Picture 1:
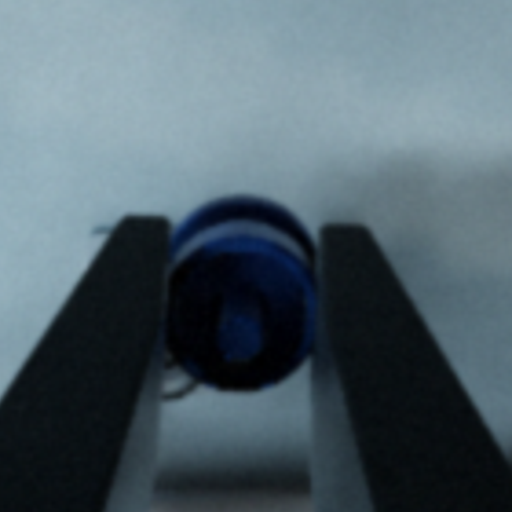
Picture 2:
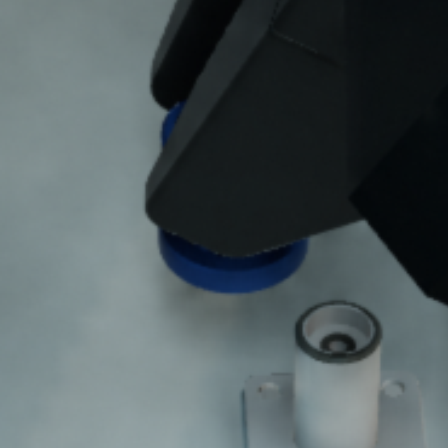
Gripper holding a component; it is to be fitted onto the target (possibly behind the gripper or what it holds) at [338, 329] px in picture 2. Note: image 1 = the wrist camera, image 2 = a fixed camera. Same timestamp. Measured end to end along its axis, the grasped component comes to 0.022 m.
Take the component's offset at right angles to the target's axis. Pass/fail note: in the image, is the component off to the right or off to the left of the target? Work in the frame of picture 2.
Off to the left
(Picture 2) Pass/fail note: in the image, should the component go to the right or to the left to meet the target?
To the right
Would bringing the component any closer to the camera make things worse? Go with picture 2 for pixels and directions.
No
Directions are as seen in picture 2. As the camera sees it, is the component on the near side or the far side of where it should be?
the far side
